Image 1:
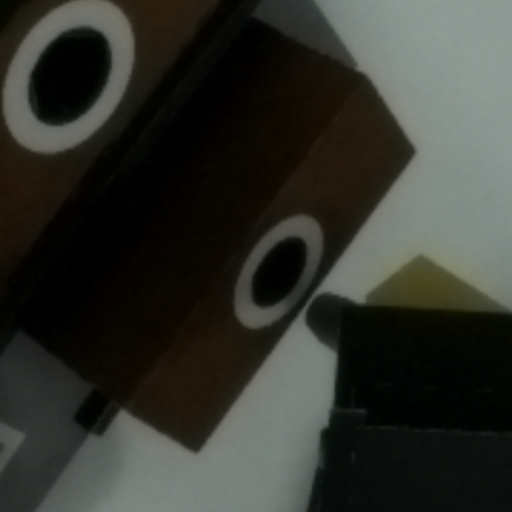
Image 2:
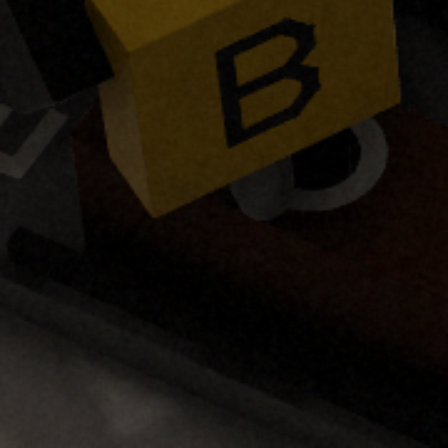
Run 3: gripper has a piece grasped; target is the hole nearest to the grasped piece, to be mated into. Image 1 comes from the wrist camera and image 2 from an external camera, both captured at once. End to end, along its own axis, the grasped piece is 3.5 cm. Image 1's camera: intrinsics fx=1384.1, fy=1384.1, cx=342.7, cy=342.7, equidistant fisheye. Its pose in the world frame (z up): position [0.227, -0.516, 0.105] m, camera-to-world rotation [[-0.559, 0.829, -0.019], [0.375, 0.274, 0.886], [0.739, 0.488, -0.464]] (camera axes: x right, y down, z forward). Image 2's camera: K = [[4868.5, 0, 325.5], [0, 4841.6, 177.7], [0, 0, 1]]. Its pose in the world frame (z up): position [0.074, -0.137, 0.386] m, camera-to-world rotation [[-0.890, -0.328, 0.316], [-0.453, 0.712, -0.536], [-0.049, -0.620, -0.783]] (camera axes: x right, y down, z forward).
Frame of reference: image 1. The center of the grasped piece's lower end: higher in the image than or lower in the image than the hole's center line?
lower

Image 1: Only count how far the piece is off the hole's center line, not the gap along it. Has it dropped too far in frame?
Yes

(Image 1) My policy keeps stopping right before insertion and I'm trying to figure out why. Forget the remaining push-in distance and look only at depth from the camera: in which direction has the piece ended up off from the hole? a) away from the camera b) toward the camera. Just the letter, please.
a

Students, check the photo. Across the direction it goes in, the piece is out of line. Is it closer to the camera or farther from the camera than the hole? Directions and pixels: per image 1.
Farther
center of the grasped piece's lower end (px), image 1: [316, 308]
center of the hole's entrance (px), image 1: [279, 272]
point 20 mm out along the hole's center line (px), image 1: [418, 362]
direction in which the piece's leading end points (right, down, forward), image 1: [-0.73, -0.50, 0.46]
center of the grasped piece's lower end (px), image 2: [264, 203]
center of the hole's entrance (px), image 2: [313, 153]
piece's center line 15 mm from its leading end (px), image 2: [252, 102]
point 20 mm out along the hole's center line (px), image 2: [302, 18]
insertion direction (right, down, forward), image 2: [0.05, 0.62, 0.78]
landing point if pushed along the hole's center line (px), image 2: [265, 214]
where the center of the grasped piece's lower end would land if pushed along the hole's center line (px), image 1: [306, 301]

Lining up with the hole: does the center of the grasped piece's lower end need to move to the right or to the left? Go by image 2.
right

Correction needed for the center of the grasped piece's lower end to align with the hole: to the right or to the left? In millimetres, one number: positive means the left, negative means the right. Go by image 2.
-5.0
